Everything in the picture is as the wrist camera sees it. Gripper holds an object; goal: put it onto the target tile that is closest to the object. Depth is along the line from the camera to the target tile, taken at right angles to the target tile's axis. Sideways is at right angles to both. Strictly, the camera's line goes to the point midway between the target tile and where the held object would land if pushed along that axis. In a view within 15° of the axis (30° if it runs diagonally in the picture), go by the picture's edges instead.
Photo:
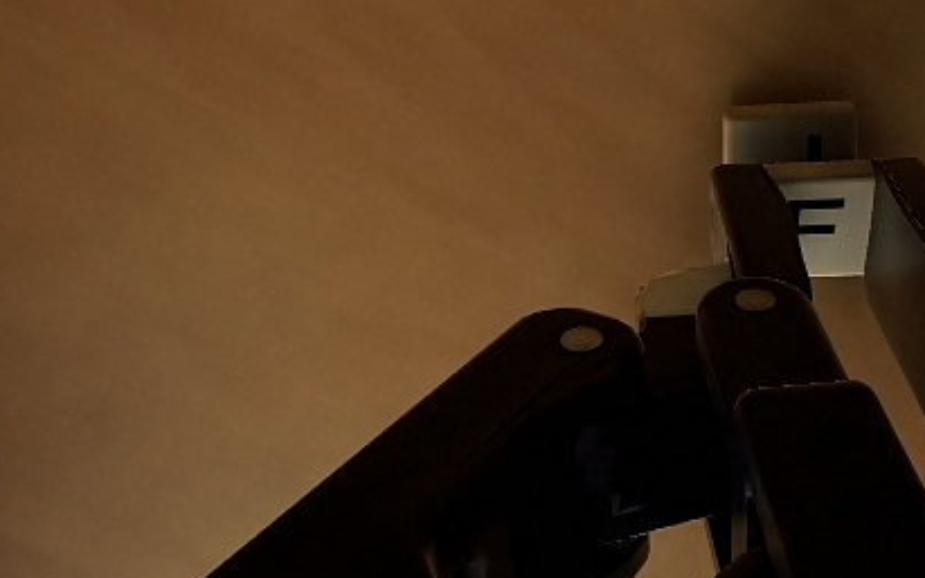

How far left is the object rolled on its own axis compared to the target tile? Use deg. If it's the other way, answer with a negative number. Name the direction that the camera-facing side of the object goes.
-1

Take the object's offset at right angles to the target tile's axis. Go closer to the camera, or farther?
Closer.

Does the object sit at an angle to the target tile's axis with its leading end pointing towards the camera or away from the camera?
Towards

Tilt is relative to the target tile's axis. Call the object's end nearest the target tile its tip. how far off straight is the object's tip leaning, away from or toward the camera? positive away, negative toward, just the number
-14°

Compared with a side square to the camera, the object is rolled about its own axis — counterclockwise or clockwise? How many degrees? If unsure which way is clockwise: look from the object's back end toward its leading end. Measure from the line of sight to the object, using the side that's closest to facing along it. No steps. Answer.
Clockwise, 17°
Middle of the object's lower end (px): (808, 211)
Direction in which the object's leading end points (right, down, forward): [-0.01, -0.61, 0.80]
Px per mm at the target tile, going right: 7.1
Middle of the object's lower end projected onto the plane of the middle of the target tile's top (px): (803, 200)
